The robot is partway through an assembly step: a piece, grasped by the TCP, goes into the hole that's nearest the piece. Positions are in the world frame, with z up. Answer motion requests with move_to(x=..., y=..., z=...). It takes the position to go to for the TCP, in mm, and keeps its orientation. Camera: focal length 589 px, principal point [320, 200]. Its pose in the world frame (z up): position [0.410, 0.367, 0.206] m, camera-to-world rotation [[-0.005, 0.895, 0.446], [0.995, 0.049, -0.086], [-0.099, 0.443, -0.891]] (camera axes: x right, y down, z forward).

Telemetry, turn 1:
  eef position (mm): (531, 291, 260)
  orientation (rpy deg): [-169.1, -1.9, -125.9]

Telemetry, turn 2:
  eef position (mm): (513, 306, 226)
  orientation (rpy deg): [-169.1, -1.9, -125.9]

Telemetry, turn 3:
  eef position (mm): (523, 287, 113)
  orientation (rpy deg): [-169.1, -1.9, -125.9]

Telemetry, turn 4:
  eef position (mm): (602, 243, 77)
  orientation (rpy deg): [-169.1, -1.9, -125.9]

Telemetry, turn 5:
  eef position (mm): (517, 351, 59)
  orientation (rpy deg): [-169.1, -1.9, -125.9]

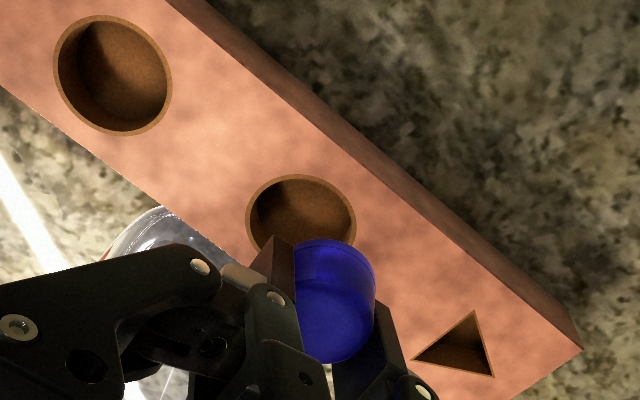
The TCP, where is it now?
(517, 351, 59)
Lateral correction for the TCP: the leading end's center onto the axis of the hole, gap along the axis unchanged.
move_to(x=515, y=339, z=59)
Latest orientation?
[-169.1, -1.9, -125.9]
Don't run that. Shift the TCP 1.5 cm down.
move_to(x=517, y=351, z=44)
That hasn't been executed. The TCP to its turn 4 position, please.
move_to(x=602, y=243, z=77)
